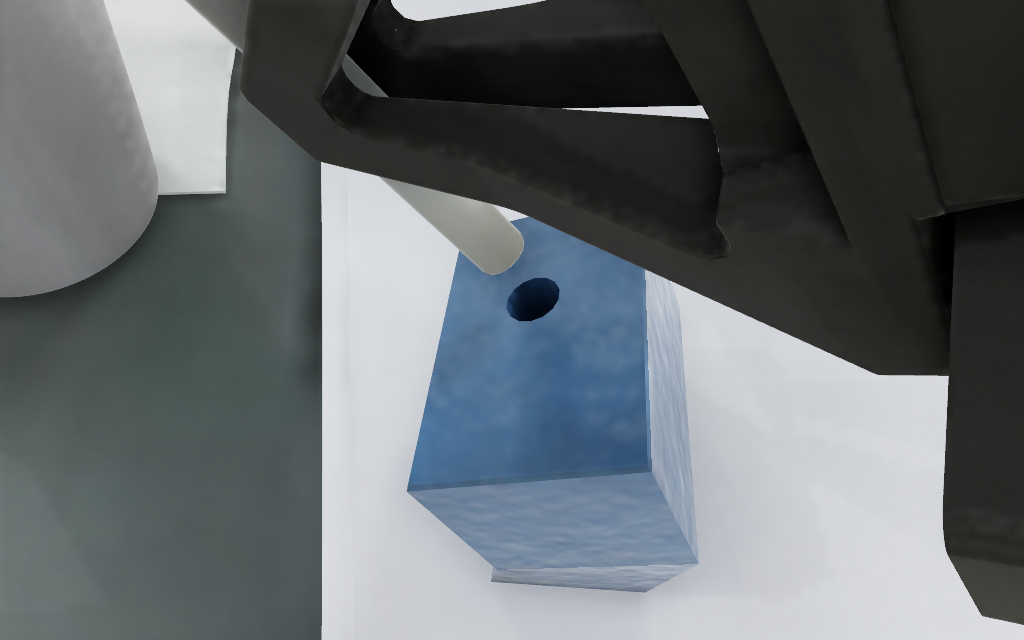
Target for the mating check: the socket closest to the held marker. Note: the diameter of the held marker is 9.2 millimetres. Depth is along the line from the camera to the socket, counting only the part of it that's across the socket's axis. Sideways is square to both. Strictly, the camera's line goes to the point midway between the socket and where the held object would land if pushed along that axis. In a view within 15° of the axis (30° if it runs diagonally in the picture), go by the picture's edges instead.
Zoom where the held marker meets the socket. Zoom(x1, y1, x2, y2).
zoom(410, 150, 620, 360)
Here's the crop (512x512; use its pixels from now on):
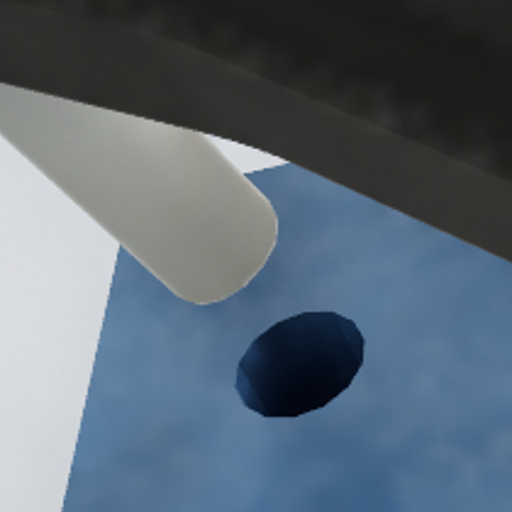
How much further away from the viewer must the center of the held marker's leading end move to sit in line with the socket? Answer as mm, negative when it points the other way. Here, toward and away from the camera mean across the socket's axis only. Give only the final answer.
-2.6
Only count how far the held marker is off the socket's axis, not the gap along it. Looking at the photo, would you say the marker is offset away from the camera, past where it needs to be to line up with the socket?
Yes
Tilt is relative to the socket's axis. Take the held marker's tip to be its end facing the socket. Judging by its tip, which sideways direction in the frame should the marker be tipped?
Left
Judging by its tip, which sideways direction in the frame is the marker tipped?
Right
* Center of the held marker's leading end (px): (230, 255)
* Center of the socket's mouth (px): (299, 363)
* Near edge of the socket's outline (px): (323, 406)
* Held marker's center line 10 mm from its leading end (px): (139, 167)
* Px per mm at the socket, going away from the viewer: 9.4
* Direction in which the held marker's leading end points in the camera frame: [0.59, 0.52, 0.62]
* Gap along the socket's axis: 9.8 mm
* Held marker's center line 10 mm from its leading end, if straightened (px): (171, 152)
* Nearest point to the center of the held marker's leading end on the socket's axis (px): (248, 273)
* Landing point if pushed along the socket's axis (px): (281, 345)
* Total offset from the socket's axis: 2.7 mm
